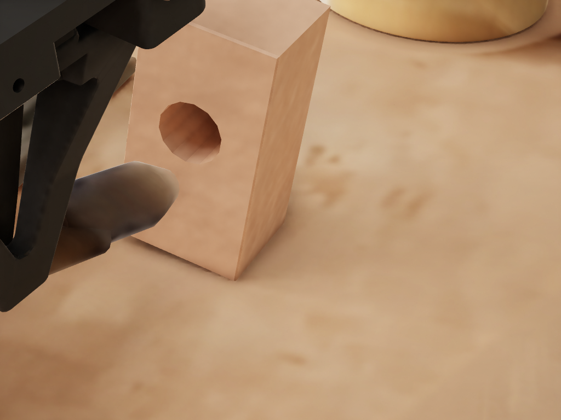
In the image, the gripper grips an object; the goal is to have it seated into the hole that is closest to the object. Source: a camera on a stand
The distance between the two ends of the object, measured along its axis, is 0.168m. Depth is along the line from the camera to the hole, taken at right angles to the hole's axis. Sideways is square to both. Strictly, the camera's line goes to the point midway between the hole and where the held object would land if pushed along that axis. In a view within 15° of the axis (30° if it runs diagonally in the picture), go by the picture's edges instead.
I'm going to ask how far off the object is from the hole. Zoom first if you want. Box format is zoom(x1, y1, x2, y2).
zoom(10, 30, 320, 340)
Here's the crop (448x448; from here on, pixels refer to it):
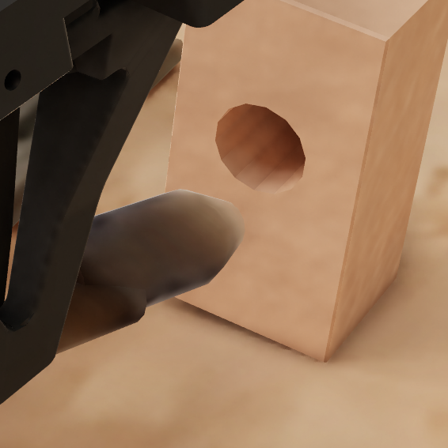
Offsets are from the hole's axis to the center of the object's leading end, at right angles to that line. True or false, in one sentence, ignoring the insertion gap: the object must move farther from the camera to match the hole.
True, it must move farther from the camera.
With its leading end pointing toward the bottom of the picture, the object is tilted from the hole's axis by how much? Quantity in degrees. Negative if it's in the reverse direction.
17
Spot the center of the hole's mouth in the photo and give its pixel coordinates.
(259, 149)
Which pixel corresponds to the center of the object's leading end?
(226, 223)
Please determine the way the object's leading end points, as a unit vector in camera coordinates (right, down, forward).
[0.59, -0.26, 0.76]
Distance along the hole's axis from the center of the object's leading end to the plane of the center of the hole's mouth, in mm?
30 mm
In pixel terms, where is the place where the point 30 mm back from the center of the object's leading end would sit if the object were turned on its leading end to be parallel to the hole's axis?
(142, 308)
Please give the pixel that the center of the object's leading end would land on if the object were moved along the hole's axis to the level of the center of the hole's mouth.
(300, 148)
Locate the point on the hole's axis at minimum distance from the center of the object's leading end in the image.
(183, 223)
